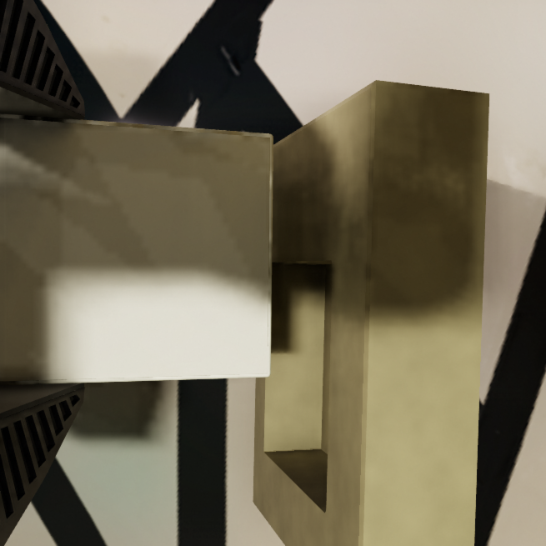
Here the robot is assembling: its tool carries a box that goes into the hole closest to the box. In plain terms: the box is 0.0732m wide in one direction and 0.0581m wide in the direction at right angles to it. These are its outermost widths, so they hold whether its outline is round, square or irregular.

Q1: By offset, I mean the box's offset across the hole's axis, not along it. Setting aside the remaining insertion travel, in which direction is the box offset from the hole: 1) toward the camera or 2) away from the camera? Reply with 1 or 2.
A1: 2
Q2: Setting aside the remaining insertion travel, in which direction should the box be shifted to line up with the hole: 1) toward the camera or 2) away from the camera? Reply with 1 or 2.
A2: 1
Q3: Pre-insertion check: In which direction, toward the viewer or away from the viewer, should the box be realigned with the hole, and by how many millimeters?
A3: Toward the viewer, 3.2 mm
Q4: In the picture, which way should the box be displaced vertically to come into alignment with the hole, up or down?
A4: Down
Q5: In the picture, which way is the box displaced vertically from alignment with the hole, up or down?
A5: Up
